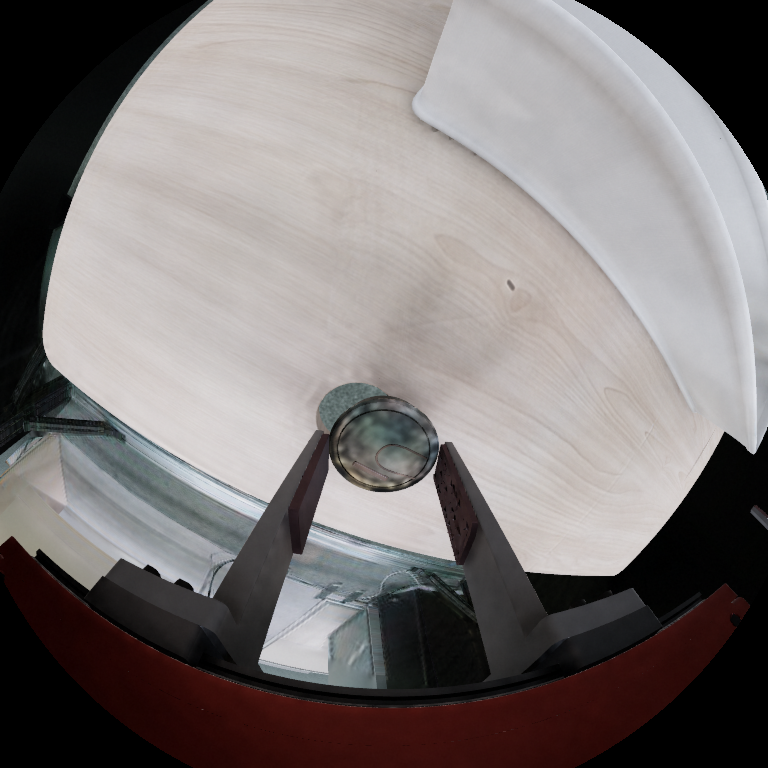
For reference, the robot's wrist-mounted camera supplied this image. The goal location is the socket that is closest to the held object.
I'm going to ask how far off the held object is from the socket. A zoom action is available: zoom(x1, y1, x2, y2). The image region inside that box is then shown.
zoom(310, 350, 500, 540)
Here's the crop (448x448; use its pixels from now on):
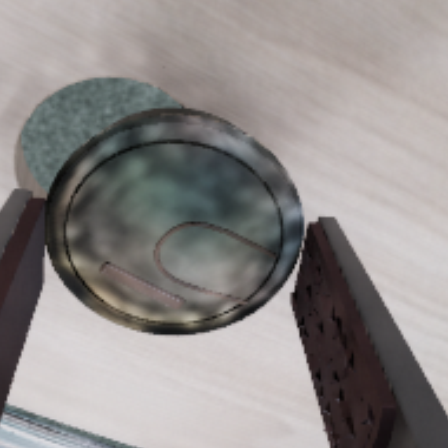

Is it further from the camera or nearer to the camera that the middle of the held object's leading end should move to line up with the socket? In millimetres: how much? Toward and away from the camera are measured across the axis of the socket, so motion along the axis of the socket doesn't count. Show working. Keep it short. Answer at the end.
Leading end at [172, 202], socket at [109, 167]
Gap along the axis ≈ 22.5 mm
Pushed straight in, it lands at [162, 154]
Its miss has a component of 6.9 px nearer to the camera
Scale that way ≈ 3.82 px/mm
Offset = 6.9 / 3.82 = 1.8 mm
Final answer: 1.8 mm further
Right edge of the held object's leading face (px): [276, 194]
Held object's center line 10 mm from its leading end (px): [171, 228]
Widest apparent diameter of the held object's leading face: 207 px
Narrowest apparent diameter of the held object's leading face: 178 px
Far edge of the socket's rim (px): [121, 246]
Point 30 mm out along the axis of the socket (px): [113, 237]
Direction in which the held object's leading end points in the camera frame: [0.01, -0.34, 0.94]
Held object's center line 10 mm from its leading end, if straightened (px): [178, 228]
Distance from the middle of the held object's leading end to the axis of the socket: 12.8 mm
